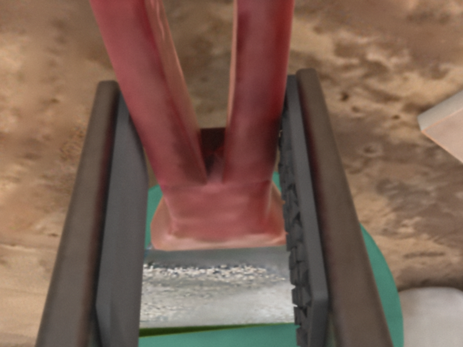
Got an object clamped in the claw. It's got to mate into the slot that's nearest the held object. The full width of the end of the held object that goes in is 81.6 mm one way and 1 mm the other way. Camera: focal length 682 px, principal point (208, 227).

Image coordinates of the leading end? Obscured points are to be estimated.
(234, 323)

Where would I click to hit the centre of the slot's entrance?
(233, 323)

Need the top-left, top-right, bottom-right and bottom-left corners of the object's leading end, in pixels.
(130, 326), (340, 318), (341, 320), (130, 328)

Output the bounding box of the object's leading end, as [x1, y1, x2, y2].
[130, 318, 341, 328]

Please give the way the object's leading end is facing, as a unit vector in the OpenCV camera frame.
[0.07, 0.40, 0.91]

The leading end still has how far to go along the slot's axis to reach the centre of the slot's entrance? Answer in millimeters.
Can't tell exactly when looking along the axis: roughly 0 to 14 mm. A side view would help.

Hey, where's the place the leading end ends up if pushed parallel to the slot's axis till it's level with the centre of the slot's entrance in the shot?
(234, 323)

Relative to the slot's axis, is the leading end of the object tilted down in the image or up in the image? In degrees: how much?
7 deg down

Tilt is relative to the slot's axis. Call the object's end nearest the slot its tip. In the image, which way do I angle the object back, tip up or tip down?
Tip up

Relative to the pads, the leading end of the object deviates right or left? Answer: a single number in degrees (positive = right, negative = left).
0

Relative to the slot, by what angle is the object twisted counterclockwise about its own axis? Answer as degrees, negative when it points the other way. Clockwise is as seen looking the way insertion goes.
-4

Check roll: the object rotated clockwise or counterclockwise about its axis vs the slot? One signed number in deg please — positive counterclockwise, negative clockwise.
-4

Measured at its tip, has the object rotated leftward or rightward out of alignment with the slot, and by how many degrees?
Rightward, 2°

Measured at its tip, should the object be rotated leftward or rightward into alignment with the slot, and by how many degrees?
Leftward, 2°
